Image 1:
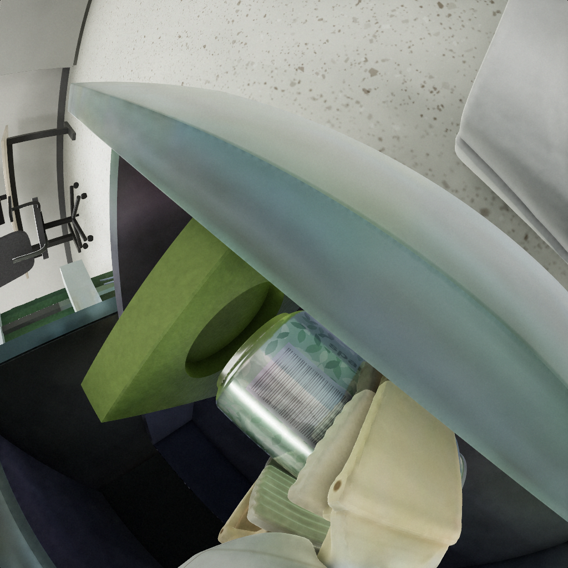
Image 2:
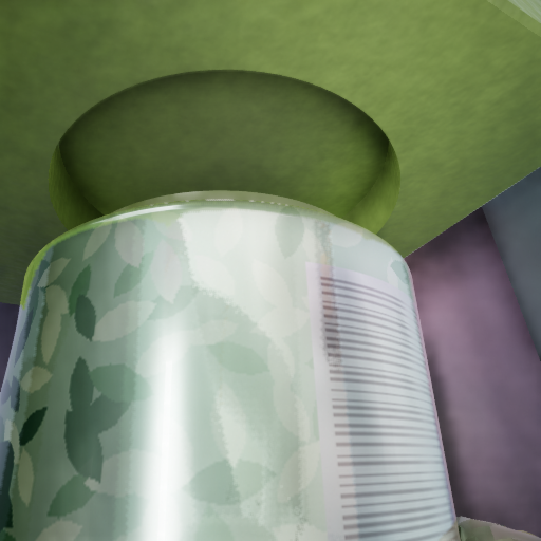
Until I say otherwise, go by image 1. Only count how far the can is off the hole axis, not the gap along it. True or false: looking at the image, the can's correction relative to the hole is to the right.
True
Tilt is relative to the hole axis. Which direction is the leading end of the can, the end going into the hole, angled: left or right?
left
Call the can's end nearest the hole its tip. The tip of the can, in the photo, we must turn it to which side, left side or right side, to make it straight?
right
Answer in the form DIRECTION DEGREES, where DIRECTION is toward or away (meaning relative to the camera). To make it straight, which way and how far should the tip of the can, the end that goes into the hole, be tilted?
away 4
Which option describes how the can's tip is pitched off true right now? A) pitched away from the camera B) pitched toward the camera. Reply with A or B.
B
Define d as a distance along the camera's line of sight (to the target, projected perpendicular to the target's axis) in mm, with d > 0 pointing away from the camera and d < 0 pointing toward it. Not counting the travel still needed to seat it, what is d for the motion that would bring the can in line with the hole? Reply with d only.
-0.8
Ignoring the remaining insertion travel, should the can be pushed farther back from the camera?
No.
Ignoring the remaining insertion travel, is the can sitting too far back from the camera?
Yes.
